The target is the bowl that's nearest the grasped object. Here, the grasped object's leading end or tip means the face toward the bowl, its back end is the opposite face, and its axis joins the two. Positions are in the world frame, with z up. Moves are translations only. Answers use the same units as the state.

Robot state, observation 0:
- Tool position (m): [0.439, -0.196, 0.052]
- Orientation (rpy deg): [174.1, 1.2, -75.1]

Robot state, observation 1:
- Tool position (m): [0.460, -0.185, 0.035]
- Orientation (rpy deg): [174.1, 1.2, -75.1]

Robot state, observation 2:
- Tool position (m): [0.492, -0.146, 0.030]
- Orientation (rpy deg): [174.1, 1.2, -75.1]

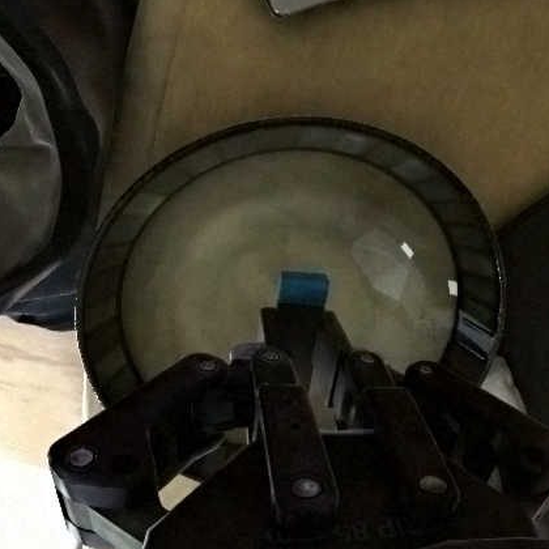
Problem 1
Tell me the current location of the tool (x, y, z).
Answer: [0.492, -0.146, 0.030]
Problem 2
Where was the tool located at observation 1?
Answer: [0.460, -0.185, 0.035]
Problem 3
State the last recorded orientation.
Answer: [174.1, 1.2, -75.1]
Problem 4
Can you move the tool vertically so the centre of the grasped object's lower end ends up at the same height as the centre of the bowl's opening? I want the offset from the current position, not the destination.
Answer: [0.000, 0.000, -0.007]
